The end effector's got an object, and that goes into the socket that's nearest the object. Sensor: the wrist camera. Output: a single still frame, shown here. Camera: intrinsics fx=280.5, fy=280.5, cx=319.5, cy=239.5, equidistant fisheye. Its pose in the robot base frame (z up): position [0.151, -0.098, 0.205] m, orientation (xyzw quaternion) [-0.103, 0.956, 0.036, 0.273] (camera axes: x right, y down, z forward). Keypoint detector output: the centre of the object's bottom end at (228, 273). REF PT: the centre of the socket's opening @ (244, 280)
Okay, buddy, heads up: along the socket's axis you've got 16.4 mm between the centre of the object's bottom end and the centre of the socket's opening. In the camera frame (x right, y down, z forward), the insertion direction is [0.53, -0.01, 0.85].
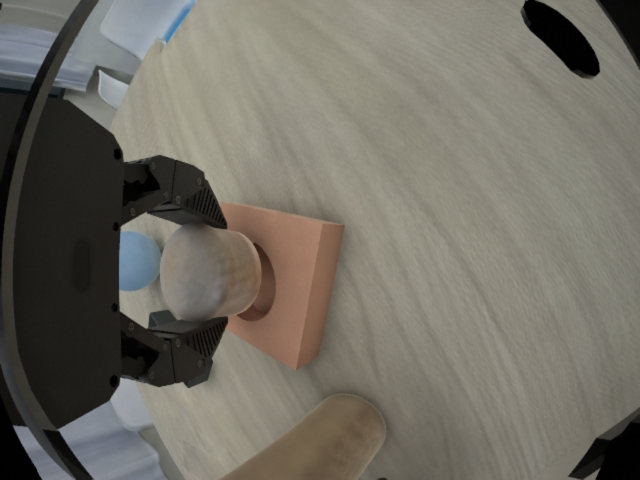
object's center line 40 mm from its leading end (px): (188, 272)
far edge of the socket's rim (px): (220, 283)
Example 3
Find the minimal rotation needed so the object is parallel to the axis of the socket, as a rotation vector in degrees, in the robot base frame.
[-8, 7, 0]
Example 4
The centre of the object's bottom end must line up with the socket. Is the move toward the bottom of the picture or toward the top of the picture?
down
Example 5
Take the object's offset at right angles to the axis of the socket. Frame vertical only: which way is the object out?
Toward the top
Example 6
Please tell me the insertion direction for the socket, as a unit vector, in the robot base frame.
[0.00, 0.00, -1.00]
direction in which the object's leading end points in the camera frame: [0.40, 0.10, 0.91]
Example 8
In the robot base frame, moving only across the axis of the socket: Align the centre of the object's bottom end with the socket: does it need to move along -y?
no
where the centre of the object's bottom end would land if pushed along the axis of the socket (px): (244, 271)
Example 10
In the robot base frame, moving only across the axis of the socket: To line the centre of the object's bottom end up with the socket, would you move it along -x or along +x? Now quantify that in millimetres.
-x, 2.2 mm
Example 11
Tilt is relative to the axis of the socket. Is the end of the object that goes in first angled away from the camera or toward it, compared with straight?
away
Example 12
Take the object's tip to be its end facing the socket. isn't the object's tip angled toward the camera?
no
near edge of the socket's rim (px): (275, 276)
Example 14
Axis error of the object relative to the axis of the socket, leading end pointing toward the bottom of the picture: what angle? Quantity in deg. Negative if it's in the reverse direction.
5
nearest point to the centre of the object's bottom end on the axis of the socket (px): (229, 283)
